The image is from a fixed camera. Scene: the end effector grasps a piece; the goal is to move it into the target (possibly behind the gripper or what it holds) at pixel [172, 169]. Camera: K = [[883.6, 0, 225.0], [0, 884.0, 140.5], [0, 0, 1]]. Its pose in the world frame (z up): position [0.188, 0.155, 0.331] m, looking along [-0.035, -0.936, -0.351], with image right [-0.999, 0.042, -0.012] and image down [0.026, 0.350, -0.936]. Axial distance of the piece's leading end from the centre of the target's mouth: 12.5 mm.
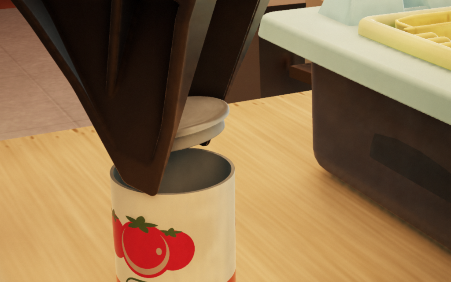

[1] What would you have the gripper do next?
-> Tilt the piece's back end 8° right and 3° closer to the camera, pivoting on its lower end. Move the piece 1 mm right and 2 mm closer to the camera. Then slide it straight in.
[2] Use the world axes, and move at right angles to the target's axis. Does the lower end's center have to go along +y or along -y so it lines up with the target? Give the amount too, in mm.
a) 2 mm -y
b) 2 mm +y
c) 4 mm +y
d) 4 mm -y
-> b
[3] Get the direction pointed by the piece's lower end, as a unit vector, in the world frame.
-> [-0.13, 0.05, -0.99]
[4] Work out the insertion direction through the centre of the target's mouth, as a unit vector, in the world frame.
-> [0.00, 0.00, -1.00]
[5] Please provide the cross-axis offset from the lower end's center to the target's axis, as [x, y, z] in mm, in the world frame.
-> [-1.5, 1.8, 0.0]
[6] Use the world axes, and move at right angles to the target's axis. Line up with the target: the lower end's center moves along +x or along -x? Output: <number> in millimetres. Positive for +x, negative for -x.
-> -2
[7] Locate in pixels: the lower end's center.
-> (167, 134)
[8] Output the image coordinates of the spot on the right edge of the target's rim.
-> (231, 167)
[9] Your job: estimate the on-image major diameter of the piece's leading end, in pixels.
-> 117
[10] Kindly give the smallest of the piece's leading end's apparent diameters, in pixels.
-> 34
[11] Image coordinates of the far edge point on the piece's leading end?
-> (167, 118)
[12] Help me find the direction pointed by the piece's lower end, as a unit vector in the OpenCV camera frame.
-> [0.15, 0.94, 0.31]
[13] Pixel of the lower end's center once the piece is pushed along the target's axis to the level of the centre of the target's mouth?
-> (168, 167)
